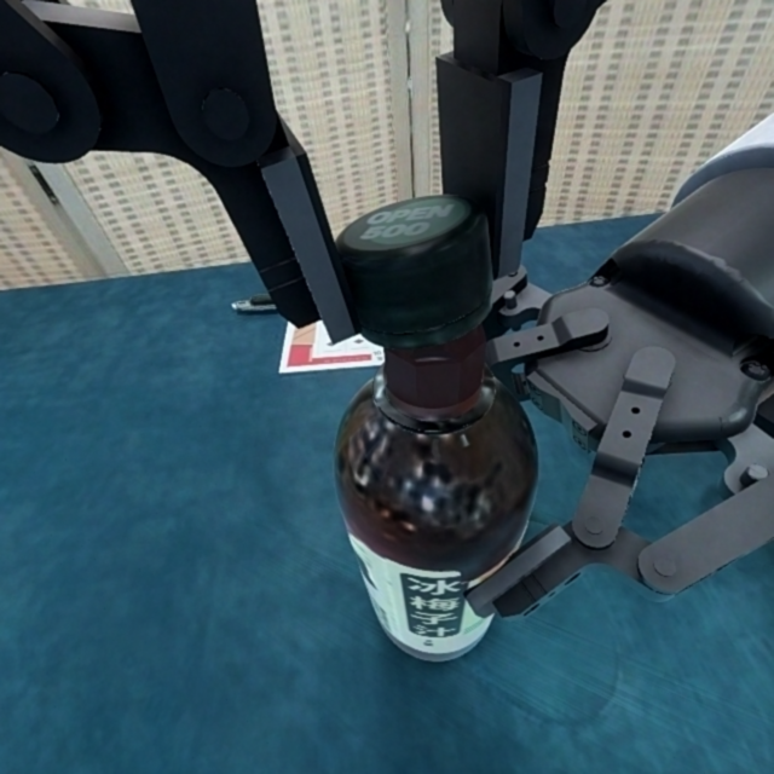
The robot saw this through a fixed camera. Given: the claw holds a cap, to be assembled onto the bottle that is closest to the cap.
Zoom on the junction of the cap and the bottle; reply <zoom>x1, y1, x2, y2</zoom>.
<zoom>280, 170, 510, 400</zoom>
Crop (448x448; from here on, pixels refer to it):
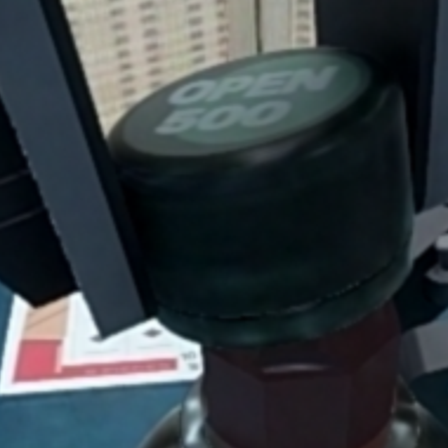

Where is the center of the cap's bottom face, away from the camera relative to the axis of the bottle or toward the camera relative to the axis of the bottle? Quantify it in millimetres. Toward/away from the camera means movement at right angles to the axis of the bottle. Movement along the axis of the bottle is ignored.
toward, 1.0 mm

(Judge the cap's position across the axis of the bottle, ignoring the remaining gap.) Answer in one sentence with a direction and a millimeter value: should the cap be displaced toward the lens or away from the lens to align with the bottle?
It should be displaced 1.0 mm away from the lens.

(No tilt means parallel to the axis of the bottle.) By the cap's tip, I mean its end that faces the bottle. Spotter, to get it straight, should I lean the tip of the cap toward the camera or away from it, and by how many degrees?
Away from the camera, 6°

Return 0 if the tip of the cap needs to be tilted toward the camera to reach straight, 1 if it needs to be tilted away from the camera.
1

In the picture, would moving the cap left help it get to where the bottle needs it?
No

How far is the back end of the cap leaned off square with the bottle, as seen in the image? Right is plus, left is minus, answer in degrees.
-9°
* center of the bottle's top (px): [295, 311]
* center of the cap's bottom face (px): [277, 269]
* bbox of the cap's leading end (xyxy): [149, 203, 414, 351]
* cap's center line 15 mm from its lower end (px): [250, 138]
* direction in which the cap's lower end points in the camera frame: [0.23, 0.74, 0.63]
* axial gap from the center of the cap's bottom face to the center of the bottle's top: 7.0 mm
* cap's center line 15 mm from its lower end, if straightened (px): [273, 142]
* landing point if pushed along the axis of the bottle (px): [279, 317]
